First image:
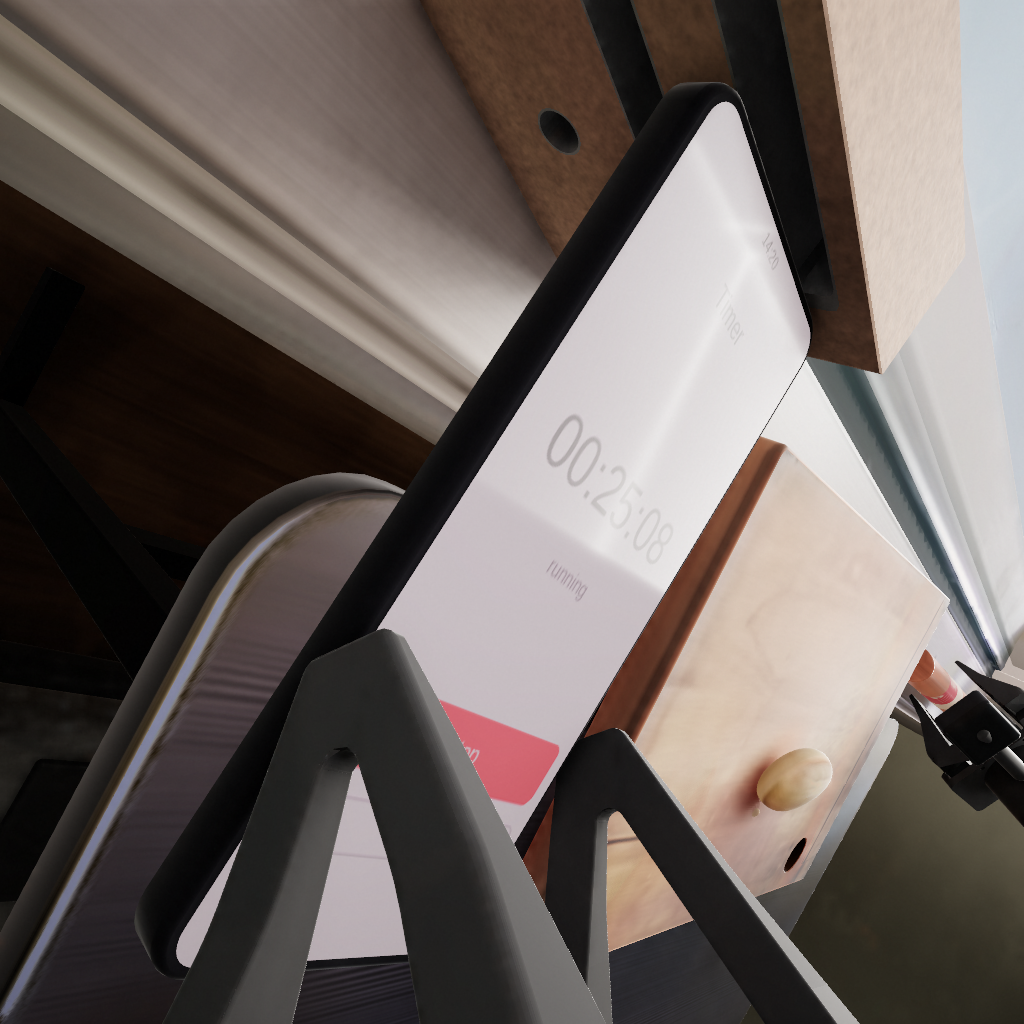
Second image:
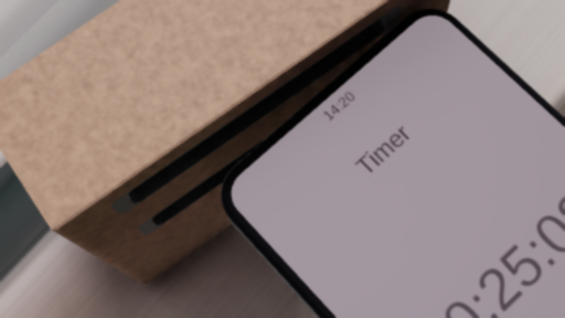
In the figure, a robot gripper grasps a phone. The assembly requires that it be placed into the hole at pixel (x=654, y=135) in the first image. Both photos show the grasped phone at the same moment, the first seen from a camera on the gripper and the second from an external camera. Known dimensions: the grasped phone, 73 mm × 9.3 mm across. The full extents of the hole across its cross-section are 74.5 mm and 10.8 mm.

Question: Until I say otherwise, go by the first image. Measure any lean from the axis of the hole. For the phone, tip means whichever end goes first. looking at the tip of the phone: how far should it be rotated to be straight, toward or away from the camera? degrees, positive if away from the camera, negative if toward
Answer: +3.8°
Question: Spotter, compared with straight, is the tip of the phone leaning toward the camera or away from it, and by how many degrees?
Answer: Toward the camera, 3.8°
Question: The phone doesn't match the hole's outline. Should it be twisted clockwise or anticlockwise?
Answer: anticlockwise
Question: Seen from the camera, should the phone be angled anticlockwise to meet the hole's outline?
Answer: Yes
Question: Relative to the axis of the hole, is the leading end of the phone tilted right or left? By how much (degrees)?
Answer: Left, 5.9 degrees
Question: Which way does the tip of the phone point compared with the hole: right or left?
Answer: Left
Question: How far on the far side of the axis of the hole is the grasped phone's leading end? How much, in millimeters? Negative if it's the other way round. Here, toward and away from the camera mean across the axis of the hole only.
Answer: -8.3
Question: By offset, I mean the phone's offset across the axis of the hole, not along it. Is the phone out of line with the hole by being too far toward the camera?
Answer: Yes
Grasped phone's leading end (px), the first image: x=764, y=221
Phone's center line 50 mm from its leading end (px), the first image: x=628, y=439
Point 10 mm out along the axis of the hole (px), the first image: x=625, y=170
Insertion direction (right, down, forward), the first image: [0.61, -0.78, 0.18]
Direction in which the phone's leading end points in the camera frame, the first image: [0.53, -0.84, 0.10]
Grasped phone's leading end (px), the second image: x=321, y=95
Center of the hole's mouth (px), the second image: x=270, y=142
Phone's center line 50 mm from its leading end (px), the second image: x=471, y=245
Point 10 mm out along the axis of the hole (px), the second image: x=291, y=171
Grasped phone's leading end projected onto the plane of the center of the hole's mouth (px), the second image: x=309, y=80
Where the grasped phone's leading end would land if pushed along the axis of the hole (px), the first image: x=777, y=203
